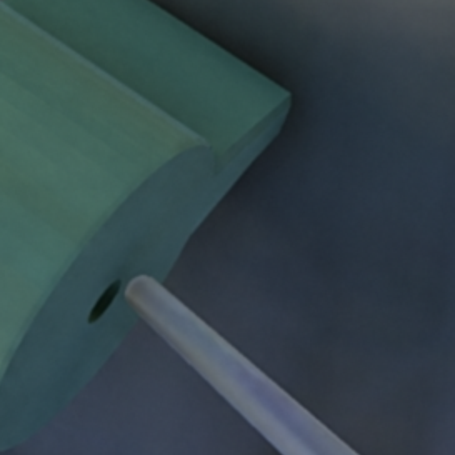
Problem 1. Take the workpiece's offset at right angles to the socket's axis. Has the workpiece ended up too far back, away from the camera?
No
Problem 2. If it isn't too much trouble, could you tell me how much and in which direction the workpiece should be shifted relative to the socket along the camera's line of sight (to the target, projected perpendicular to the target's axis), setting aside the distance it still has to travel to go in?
2.0 mm away from the camera
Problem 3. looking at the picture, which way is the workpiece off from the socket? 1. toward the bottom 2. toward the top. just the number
2
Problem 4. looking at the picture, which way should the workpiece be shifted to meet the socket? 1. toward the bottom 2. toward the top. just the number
1
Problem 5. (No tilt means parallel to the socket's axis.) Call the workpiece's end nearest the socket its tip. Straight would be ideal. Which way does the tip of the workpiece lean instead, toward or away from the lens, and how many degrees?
Away from the lens, 8°
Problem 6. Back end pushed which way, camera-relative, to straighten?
Away from the camera.
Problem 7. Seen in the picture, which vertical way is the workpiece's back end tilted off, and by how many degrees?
Down, 7°
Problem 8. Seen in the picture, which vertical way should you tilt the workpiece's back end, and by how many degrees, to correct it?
Up, 7°
